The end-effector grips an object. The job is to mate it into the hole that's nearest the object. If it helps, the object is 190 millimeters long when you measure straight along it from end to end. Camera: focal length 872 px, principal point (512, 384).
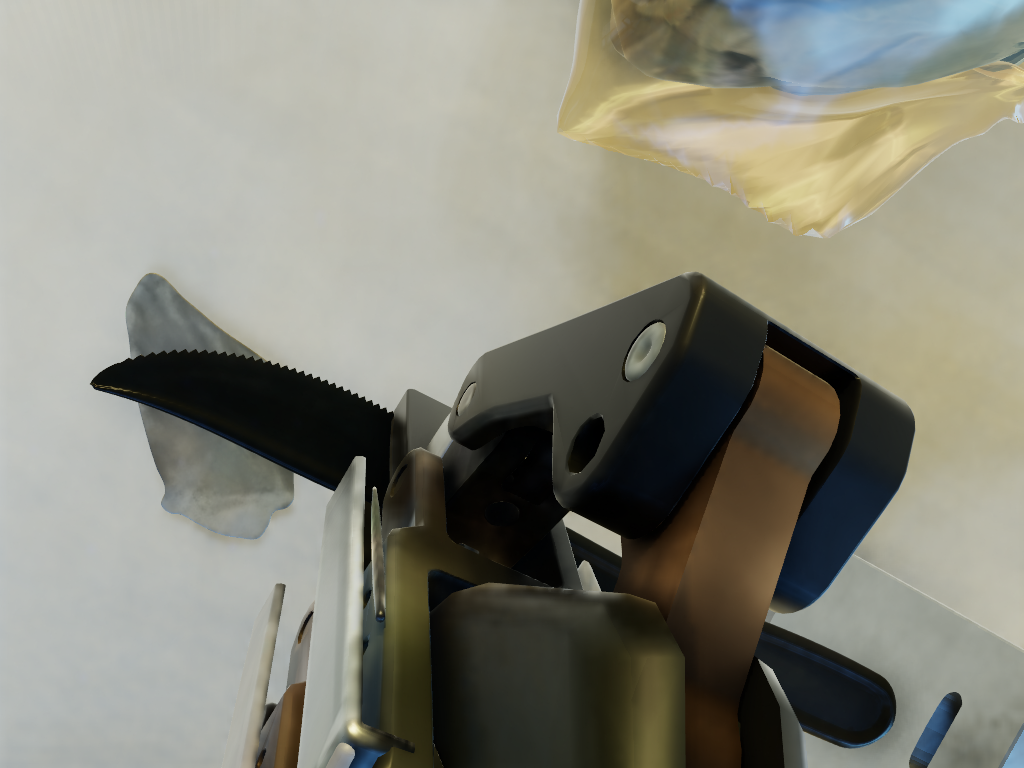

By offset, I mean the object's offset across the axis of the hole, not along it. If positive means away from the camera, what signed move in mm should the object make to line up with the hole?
-4.9 mm

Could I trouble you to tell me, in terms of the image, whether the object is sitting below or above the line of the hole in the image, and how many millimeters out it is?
Below, 2.7 mm

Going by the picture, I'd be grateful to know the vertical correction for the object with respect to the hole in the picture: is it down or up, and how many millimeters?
Up, 2.7 mm

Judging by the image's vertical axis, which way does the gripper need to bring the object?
Up
